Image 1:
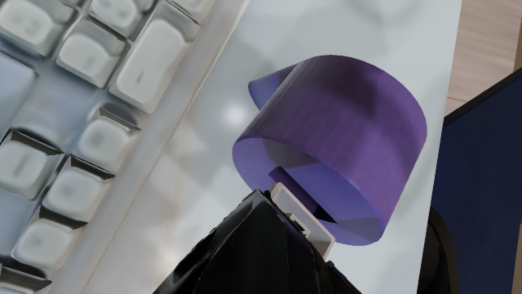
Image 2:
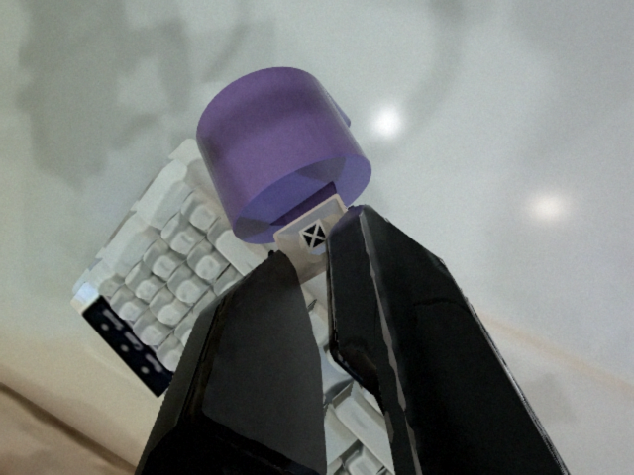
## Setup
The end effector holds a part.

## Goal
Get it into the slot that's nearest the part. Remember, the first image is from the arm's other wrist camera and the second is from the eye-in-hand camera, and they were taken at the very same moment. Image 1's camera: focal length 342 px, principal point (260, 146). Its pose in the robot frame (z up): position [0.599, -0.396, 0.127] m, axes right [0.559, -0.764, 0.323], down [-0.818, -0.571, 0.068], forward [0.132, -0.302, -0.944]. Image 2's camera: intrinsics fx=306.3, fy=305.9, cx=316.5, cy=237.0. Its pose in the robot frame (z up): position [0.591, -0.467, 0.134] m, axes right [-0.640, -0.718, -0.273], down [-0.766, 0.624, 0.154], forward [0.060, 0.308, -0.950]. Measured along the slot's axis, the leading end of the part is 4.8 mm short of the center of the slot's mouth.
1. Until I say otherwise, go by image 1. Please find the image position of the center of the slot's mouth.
(299, 196)
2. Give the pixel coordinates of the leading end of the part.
(298, 211)
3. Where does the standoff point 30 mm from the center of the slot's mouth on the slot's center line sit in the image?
(239, 292)
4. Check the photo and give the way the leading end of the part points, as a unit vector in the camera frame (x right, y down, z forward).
[0.53, -0.70, 0.48]
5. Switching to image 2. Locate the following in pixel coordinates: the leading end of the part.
(310, 217)
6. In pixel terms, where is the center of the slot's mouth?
(306, 206)
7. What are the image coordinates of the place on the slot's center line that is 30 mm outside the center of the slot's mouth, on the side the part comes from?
(350, 292)
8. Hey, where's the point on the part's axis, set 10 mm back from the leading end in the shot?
(323, 245)
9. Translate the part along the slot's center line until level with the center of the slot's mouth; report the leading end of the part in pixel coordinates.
(303, 203)
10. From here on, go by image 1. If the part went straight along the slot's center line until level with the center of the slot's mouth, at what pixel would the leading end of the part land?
(307, 197)
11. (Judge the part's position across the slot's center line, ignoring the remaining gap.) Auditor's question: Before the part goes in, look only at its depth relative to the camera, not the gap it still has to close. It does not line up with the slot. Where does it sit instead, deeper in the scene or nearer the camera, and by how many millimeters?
Nearer the camera, 2 mm
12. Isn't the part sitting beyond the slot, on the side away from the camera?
No
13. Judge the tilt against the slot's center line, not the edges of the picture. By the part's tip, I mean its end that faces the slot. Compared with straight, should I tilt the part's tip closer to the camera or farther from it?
Closer to the camera.
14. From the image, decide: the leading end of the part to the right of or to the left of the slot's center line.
Right
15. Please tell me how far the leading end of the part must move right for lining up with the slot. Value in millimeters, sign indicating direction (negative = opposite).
-2
